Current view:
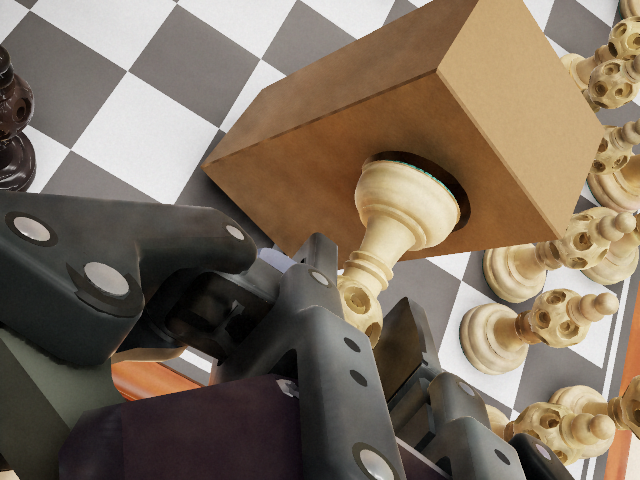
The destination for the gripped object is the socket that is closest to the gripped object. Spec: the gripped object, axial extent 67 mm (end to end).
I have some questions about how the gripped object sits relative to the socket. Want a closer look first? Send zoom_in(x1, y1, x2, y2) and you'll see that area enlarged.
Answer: zoom_in(240, 50, 560, 370)
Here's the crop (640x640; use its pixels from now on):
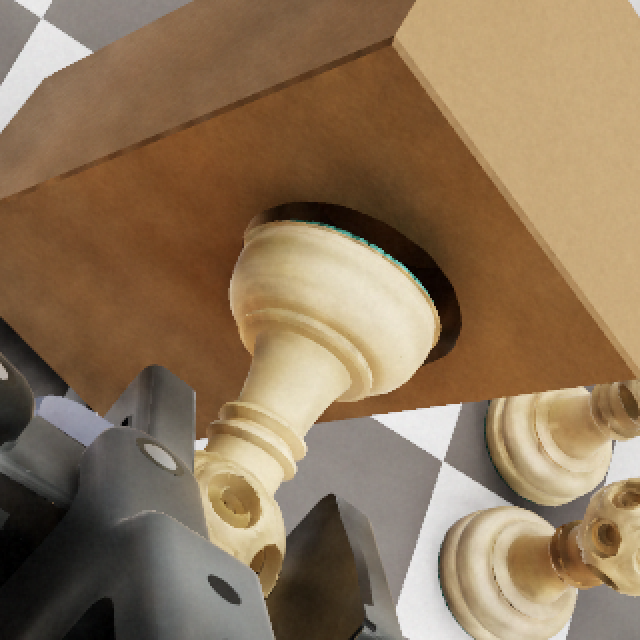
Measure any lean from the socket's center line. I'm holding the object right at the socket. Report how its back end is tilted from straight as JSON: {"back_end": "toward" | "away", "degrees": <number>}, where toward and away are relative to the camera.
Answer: {"back_end": "away", "degrees": 8}
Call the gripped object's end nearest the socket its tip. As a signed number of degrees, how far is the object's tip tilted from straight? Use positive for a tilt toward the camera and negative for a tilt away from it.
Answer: +8°
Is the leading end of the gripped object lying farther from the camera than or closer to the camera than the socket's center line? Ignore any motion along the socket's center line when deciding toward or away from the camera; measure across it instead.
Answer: Closer
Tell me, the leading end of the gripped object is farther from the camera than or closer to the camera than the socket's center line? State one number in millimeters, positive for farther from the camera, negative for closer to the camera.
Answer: -5.3
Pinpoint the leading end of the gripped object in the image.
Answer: [343, 285]
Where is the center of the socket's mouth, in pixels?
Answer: [347, 290]
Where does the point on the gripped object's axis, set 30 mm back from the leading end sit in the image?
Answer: [242, 467]
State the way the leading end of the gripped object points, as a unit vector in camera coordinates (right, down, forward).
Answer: [0.48, -0.80, 0.37]
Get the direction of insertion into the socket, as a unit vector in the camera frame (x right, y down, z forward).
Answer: [0.46, -0.74, 0.49]
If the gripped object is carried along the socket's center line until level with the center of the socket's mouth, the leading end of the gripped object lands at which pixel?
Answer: [353, 267]
